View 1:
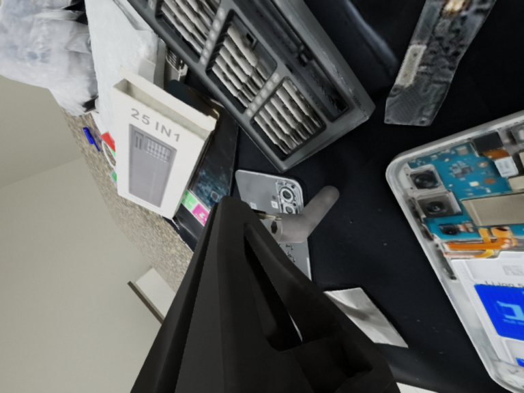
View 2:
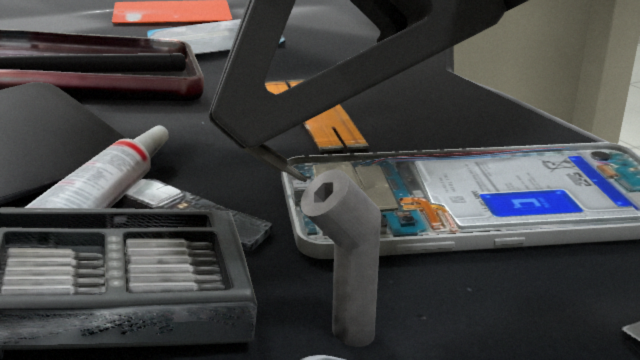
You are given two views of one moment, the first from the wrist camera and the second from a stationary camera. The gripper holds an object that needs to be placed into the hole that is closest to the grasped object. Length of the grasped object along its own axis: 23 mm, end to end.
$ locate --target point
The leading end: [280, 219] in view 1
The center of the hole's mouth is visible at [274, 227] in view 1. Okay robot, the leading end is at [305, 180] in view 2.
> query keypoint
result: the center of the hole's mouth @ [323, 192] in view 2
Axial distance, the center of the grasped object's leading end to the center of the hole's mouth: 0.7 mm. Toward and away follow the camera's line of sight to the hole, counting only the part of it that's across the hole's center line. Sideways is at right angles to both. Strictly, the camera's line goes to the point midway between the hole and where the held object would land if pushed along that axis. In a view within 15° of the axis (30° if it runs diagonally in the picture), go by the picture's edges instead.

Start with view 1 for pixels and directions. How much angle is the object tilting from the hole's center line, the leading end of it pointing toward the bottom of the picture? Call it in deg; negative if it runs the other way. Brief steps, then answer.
Leading end at [280, 219]
10 mm back along its center line: [263, 215]
If it were straight, that would be at [263, 218]
The difference has a component of 3.2 px toward the top of the picture
At about 2.03 px/mm, that's 3.2 / 2.03 = 1.6 mm
Its rear end leans asin(1.6 / 10) = 9° that way, so its leading end points toward the bottom of the picture
=> +9
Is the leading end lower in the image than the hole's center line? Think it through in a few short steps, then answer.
Leading end at [280, 219], hole at [274, 227]
Gap along the axis ≈ 0.7 mm
Pushed straight in, it lands at [282, 219]
Its miss has a component of 8.4 px toward the top of the picture
Scale that way ≈ 1.9 px/mm
Offset = 8.4 / 1.9 = 4.4 mm
=> No
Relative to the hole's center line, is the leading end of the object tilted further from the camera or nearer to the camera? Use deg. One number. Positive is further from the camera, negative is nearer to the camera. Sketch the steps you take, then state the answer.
If it were straight, the object would be seen about 60° from end-on
It's seen about 64° from end-on
Its rear end leans 64 - 60 = 4° further from the camera, so its leading end points nearer to the camera
=> -4
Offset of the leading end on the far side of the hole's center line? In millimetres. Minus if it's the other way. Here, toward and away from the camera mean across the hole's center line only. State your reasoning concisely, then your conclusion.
View 1: leading end at [280, 219], hole at [274, 227]
View 2: leading end at [305, 180], hole at [323, 192]
Let g be the gap along the axis, d the offset away from view 1's camera, and s the offset downward in view 1
s ≈ -4.4 mm
In view 1 it looks -3.4 mm out along the axis: 0.88 g + 0.47 d + 0.01 s = -3.4
In view 2 it looks 6.1 mm out along the axis: 0.82 g - 0.54 d - 0.2 s = 6.1
Solving: g = 0.7 mm, d = -8.5 mm
=> -8.5
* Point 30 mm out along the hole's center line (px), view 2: [256, 125]
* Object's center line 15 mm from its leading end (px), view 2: [268, 156]
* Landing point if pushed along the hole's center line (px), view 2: [307, 181]
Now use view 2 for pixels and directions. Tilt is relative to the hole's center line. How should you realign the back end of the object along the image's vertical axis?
Tilt it up
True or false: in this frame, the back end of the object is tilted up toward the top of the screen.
False
